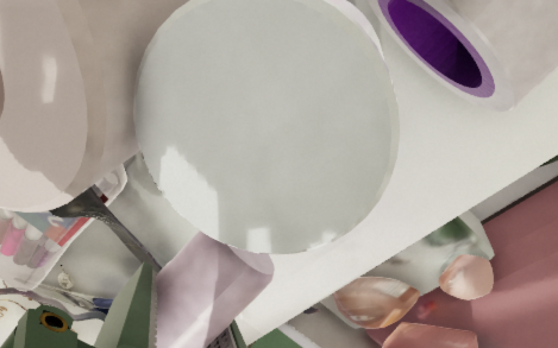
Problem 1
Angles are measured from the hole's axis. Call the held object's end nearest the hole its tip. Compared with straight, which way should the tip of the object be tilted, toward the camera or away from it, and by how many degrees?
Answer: Toward the camera, 6°
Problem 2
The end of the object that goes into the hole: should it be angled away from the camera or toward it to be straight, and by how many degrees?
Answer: Toward the camera, 6°
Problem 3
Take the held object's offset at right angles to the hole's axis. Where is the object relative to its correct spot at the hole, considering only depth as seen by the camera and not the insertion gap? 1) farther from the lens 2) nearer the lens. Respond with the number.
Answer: 1
